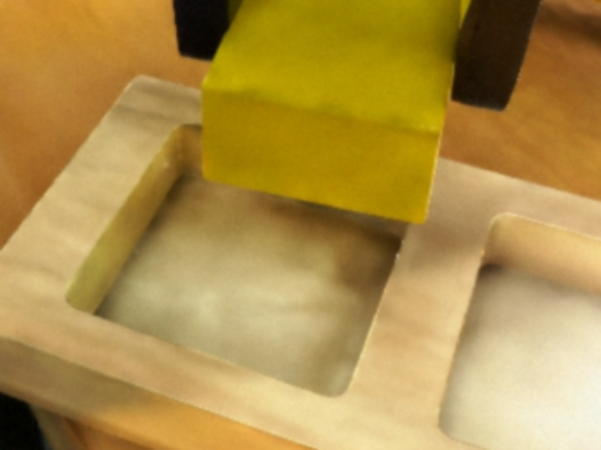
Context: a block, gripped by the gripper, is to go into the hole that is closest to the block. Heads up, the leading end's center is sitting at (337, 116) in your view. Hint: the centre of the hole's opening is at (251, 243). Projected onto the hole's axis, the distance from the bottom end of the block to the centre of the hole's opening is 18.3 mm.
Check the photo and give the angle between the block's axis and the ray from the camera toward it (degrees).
46°
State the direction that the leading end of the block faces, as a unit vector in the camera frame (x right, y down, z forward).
[-0.03, 0.75, 0.66]
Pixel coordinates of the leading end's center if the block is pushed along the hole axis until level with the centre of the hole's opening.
(327, 207)
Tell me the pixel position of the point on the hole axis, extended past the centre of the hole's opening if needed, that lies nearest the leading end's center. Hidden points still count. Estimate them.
(254, 151)
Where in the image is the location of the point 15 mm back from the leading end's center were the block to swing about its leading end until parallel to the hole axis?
(346, 29)
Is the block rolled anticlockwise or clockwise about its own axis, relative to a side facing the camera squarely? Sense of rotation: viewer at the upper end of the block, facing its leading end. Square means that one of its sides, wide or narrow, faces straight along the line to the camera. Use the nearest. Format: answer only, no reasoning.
Clockwise
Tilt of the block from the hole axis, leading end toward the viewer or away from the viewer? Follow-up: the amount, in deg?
0°
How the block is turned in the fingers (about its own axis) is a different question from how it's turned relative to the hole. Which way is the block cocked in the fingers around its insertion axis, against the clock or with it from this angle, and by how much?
With the clock, 2°
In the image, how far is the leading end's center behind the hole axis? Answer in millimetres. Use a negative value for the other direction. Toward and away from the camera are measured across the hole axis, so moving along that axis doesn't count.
7.7
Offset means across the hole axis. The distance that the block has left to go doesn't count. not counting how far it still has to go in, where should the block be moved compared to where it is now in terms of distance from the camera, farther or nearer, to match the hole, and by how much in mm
nearer, 7.7 mm
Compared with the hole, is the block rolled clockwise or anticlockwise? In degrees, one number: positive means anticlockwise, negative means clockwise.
7
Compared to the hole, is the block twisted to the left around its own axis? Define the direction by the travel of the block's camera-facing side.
No
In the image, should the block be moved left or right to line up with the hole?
Left
